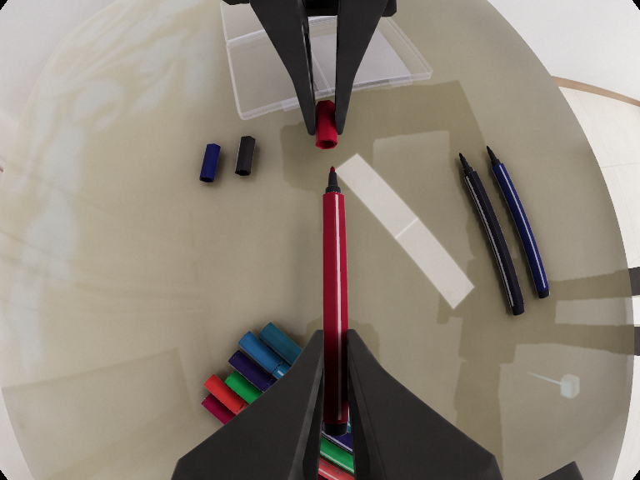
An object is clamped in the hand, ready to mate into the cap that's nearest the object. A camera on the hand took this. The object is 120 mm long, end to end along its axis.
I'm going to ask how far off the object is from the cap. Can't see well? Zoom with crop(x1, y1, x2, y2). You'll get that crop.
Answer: crop(260, 120, 380, 240)
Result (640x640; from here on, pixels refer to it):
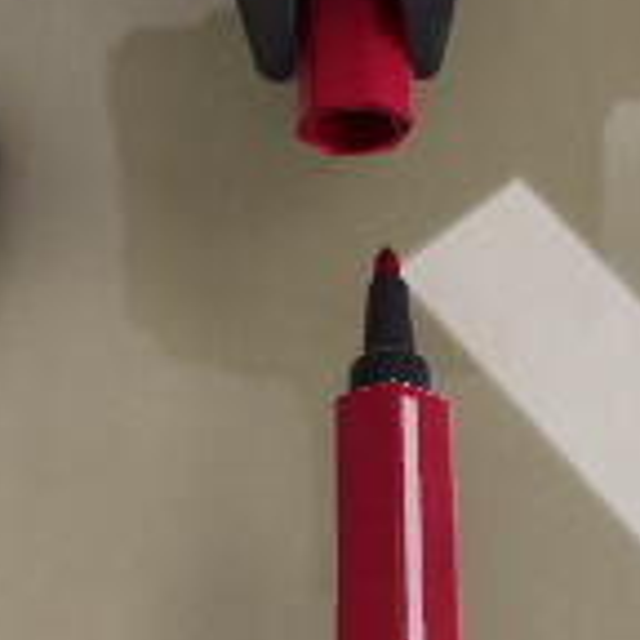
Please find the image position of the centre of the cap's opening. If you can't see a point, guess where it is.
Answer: [354, 130]
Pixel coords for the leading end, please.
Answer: [386, 246]
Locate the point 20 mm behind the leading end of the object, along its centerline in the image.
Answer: [391, 436]
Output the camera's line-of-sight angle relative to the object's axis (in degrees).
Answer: 54
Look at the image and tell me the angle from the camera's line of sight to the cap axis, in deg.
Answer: 60
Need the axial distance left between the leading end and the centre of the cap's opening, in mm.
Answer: 13.7
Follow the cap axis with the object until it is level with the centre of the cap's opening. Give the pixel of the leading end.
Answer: [383, 119]
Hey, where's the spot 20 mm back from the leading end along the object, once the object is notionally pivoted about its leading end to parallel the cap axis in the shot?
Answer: [390, 452]
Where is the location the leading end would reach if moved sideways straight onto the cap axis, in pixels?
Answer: [356, 256]
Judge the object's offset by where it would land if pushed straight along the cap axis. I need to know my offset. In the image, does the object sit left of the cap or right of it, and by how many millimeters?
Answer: Right of it, 2.8 mm
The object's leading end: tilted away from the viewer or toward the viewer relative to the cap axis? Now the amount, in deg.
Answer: 10 degrees away
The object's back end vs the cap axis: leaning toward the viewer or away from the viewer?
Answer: Toward
